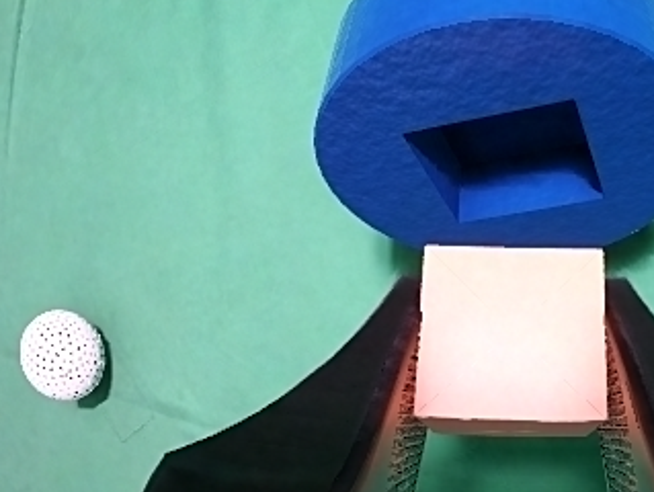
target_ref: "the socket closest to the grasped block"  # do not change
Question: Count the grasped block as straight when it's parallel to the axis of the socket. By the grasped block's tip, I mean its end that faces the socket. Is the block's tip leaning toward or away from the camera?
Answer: It's leaning toward the camera.

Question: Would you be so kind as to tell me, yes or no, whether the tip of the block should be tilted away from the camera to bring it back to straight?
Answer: Yes

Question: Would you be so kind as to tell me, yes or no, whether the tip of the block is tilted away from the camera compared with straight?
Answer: No

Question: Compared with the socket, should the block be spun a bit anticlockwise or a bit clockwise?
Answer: anticlockwise

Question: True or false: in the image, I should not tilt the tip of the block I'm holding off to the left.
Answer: False

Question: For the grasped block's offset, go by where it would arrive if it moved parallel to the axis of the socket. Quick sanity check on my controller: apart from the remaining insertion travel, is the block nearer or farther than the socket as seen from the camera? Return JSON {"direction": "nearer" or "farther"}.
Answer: {"direction": "nearer"}

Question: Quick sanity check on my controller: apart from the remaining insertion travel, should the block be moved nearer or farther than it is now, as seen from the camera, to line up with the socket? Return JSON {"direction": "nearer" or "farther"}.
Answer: {"direction": "farther"}

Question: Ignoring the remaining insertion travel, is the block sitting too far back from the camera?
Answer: No.
